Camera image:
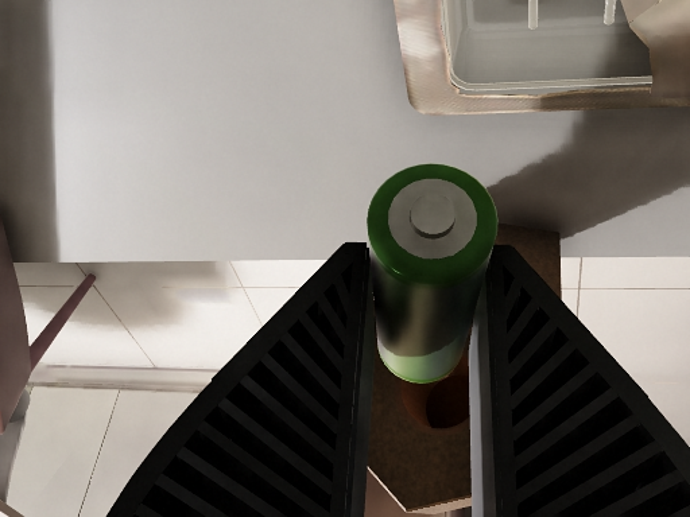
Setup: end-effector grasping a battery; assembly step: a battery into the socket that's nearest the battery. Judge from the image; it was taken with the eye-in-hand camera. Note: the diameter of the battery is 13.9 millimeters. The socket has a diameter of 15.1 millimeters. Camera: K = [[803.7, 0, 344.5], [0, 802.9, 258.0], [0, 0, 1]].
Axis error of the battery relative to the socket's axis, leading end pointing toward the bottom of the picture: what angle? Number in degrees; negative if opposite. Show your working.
Leading end at (420, 342)
50 mm back along its center line: (432, 214)
If it were straight, that would be at (341, 244)
The difference has a component of 25.6 px toward the top of the picture
At about 8.89 px/mm, that's 25.6 / 8.89 = 2.9 mm
Its tail end leans asin(2.9 / 50) = 3° that way, so its leading end points toward the bottom of the picture
=> +3

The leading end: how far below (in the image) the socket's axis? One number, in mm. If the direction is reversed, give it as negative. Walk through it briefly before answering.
Leading end at (420, 342), socket at (440, 387)
Gap along the axis ≈ 24.3 mm
Pushed straight in, it lands at (441, 368)
Its miss has a component of 19.1 px toward the top of the picture
Scale that way ≈ 5.24 px/mm
Offset = 19.1 / 5.24 = 3.6 mm
=> -3.6

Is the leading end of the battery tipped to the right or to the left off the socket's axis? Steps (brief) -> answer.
Leading end at (420, 342)
50 mm back along its center line: (432, 214)
If it were straight, that would be at (341, 244)
The difference has a component of 89.7 px to the right
At about 9.33 px/mm, that's 89.7 / 9.33 = 9.6 mm
Its tail end leans asin(9.6 / 50) = 11° that way, so its leading end points to the left
=> Left
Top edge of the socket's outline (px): (438, 348)
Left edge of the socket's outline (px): (400, 389)
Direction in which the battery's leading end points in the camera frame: [0.06, 0.37, 0.93]
